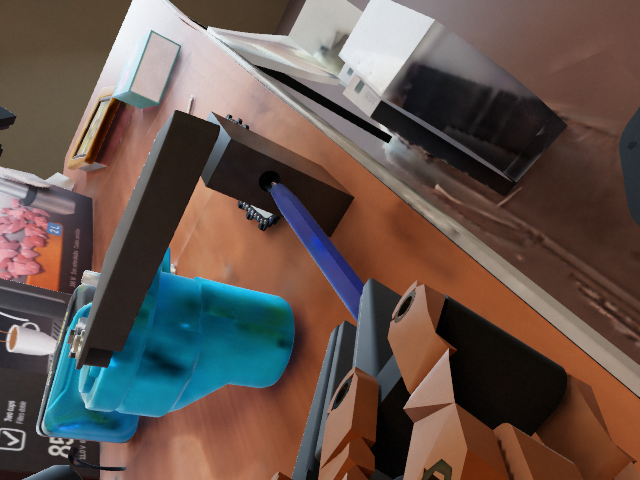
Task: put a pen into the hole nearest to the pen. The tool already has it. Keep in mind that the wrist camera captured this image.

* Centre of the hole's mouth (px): (269, 181)
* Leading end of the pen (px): (272, 183)
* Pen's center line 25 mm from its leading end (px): (292, 207)
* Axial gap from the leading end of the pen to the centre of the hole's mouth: 4 mm

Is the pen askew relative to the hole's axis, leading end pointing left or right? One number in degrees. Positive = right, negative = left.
-3

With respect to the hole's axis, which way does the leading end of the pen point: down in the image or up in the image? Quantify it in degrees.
3° up

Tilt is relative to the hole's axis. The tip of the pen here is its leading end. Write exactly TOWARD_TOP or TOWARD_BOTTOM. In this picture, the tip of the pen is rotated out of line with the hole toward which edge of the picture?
TOWARD_TOP

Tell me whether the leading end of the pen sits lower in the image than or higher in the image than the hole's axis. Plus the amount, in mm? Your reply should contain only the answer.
0 mm
